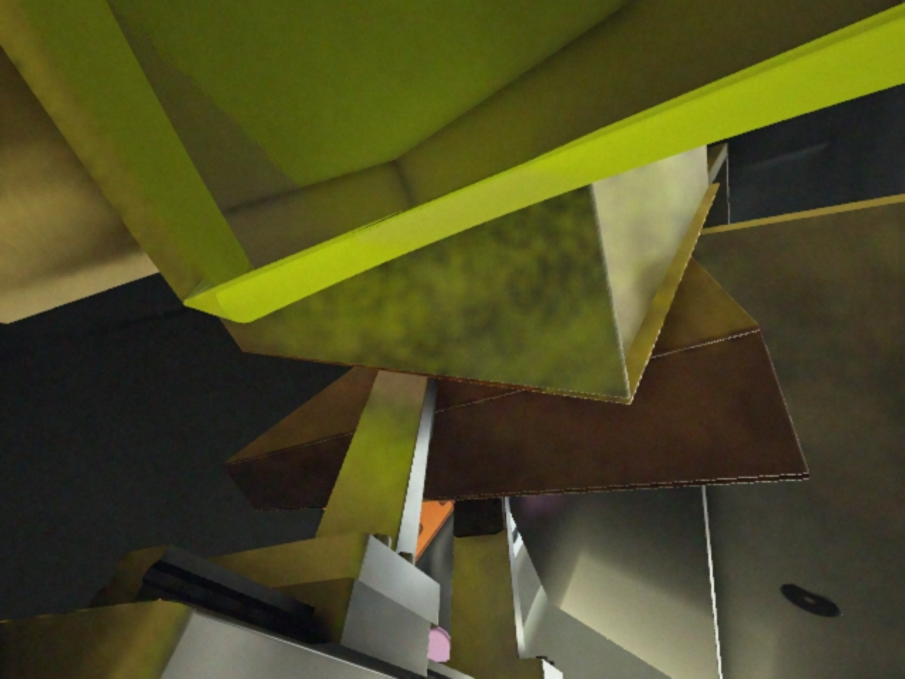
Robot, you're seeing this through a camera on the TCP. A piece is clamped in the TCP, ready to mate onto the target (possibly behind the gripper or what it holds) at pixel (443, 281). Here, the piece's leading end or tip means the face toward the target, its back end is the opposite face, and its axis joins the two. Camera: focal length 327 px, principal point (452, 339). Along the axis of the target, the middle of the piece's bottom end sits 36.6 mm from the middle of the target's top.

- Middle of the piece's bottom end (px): (437, 345)
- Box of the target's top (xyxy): [242, 184, 720, 407]
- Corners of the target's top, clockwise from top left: (242, 352), (411, 259), (720, 184), (632, 407)
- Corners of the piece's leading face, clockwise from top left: (220, 465), (377, 349), (660, 223), (759, 324)
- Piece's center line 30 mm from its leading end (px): (459, 385)
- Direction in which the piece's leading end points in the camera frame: [-0.48, -0.86, -0.19]
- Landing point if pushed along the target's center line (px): (414, 293)
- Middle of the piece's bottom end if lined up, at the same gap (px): (464, 335)
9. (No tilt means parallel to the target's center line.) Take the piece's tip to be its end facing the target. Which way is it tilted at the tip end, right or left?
left
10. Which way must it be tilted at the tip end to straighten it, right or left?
right
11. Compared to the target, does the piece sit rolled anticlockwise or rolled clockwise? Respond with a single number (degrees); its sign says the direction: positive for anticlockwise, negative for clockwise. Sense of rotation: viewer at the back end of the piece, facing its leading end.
-17
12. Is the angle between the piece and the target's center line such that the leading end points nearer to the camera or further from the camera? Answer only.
Further
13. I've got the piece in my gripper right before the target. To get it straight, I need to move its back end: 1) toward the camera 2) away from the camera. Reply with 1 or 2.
2
